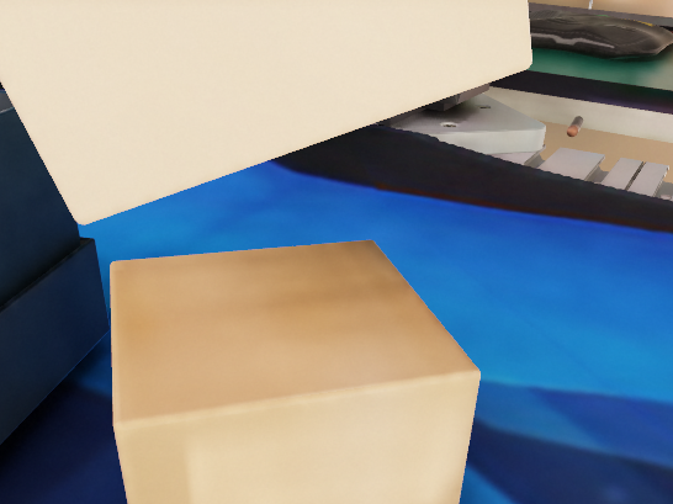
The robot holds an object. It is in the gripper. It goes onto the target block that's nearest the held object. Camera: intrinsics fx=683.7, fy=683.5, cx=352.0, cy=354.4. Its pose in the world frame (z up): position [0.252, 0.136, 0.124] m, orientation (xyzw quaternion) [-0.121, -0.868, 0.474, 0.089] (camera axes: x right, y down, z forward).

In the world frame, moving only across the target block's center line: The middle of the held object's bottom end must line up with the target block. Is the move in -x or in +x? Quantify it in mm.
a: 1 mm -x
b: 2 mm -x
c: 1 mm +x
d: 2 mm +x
a
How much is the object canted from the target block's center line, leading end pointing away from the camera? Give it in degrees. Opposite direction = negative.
3
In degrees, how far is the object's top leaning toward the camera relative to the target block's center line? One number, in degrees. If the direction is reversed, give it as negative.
3
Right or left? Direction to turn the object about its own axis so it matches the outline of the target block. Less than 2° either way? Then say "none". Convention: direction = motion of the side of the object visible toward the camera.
none
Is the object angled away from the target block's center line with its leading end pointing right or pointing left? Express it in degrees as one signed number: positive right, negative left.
16
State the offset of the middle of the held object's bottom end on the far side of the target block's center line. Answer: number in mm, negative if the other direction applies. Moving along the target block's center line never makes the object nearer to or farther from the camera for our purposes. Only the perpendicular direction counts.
-4
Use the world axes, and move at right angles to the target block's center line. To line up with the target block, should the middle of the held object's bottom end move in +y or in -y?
-y
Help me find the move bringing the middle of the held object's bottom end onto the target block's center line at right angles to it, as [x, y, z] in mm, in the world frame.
[-0.9, -3.5, 0.0]
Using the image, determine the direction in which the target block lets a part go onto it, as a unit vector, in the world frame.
[0.00, 0.00, -1.00]
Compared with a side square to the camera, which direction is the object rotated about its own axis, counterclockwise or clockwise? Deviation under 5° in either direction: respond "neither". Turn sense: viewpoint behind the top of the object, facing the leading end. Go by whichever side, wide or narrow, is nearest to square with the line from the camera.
Counterclockwise
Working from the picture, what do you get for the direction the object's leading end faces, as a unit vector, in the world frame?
[-0.29, 0.00, -0.96]
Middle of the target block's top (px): [274, 308]
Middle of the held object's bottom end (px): [268, 93]
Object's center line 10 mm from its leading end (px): [247, 25]
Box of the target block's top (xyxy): [107, 237, 485, 426]
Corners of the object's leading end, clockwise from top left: [88, 109], [381, 11], [536, 68], [77, 230]
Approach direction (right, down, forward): [-0.04, 0.84, 0.54]
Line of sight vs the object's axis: 76°
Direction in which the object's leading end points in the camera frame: [0.24, 0.77, 0.59]
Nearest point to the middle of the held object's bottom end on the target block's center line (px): [269, 88]
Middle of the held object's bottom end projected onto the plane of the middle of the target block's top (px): [273, 318]
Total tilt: 17°
